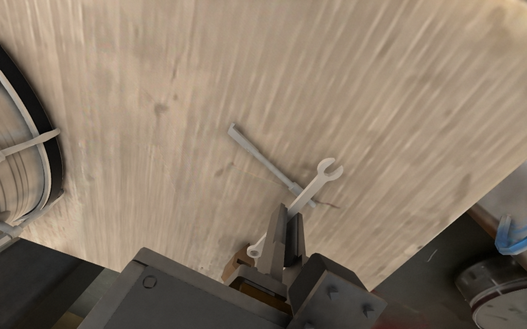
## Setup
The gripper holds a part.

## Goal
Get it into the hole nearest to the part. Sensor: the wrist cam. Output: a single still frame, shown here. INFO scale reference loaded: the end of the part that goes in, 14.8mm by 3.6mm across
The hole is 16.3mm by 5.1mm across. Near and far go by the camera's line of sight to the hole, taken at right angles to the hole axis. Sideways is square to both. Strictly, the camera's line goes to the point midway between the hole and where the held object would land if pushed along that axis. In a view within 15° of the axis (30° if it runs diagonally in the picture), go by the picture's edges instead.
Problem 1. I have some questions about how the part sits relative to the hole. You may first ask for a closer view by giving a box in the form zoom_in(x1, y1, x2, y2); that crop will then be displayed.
zoom_in(200, 210, 300, 310)
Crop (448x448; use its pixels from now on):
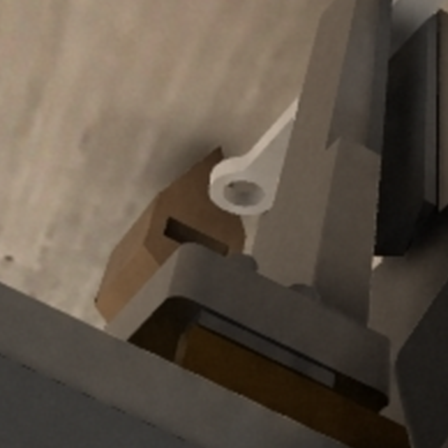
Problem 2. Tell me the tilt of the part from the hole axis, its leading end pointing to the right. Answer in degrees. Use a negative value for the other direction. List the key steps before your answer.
Leading end at [228, 203]
50 mm back along its center line: [347, 71]
If it were straight, that would be at [346, 69]
The difference has a component of 2.9 px to the right
At about 5.34 px/mm, that's 2.9 / 5.34 = 0.5 mm
Its rear end leans asin(0.5 / 50) = 1° that way, so its leading end points to the left
=> -1
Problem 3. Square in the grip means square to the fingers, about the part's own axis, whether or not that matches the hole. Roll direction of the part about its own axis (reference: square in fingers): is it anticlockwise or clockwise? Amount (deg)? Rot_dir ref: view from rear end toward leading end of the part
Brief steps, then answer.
Across its leading end, its midline runs from [210, 196] to [246, 210]
Square in the fingers, that would run from [210, 195] to [245, 212]
So it's rolled about 6° anticlockwise
=> anticlockwise, 6°
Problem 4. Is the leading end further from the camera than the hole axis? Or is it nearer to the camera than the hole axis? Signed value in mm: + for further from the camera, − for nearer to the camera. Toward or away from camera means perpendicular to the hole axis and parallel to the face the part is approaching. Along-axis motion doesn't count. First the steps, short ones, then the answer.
Leading end at [228, 203], hole at [196, 240]
Gap along the axis ≈ 19.6 mm
Pushed straight in, it lands at [189, 248]
Its miss has a component of 10.7 px nearer to the camera
Scale that way ≈ 3.72 px/mm
Offset = 10.7 / 3.72 = 2.9 mm
=> -2.9
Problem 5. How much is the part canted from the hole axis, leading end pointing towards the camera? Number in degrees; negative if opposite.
0
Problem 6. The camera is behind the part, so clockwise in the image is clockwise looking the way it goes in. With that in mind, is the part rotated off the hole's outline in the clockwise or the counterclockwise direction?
It's rotated off in the counterclockwise direction.
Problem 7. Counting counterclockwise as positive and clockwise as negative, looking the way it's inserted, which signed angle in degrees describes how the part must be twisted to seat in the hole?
-6°
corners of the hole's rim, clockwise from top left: [168, 215], [229, 245], [225, 265], [163, 235]
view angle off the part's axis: 40°
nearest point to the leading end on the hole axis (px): [235, 196]
